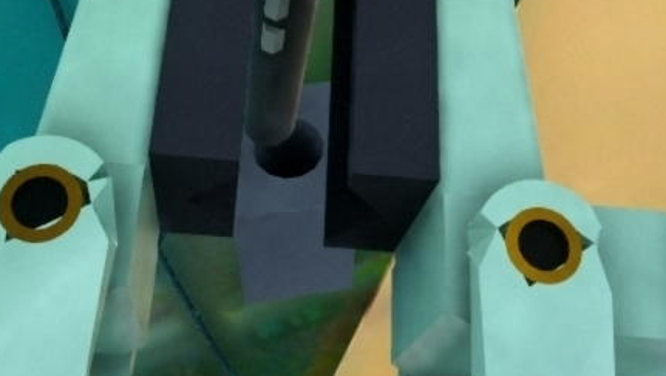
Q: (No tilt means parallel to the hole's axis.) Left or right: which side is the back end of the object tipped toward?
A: Right
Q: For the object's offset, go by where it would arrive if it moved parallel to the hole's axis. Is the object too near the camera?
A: Yes
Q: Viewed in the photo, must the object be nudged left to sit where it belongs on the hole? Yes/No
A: No
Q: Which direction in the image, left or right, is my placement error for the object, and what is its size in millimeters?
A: Left, 4.0 mm
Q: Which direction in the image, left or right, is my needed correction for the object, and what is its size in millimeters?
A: Right, 4.0 mm
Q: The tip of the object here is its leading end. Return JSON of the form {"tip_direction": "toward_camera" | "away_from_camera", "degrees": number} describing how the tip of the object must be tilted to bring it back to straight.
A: {"tip_direction": "toward_camera", "degrees": 6}
